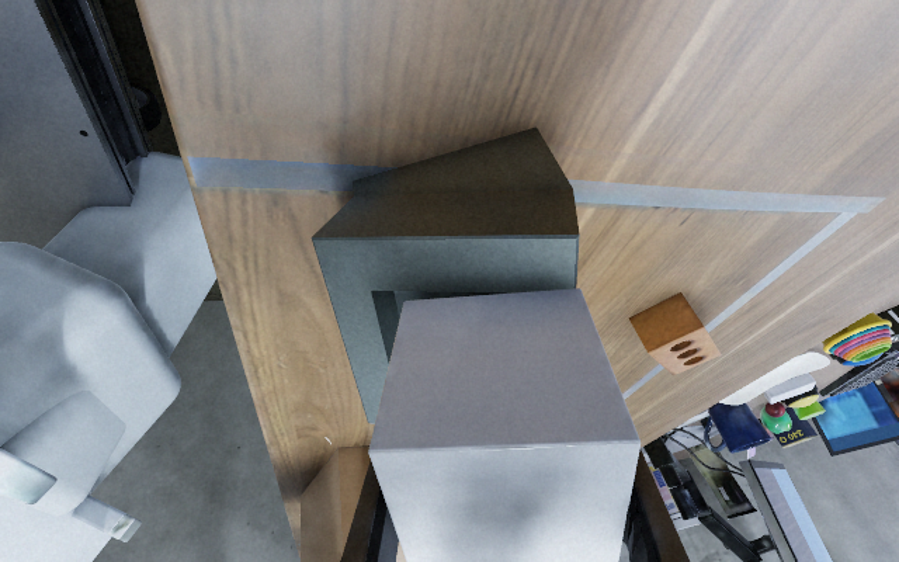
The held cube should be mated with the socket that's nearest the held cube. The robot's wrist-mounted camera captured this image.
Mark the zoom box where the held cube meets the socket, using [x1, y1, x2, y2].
[260, 42, 780, 562]
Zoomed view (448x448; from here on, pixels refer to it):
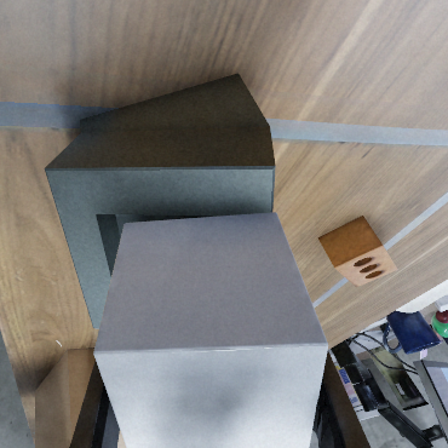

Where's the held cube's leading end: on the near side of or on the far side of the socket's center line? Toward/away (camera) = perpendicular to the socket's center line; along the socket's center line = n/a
Near side

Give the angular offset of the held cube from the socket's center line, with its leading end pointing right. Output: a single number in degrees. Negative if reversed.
-8.4

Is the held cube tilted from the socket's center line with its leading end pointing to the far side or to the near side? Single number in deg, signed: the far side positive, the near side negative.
1.2

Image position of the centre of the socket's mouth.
(170, 270)

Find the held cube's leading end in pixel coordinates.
(203, 273)

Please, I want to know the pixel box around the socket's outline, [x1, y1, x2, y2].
[95, 214, 237, 320]

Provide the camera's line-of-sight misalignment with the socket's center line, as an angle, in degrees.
43.5

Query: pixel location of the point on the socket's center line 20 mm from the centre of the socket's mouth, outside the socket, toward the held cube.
(162, 299)

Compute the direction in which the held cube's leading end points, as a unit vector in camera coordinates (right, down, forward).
[0.05, -0.54, 0.84]

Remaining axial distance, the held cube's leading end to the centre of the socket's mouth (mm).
5.5 mm

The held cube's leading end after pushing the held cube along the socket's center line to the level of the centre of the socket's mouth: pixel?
(204, 265)
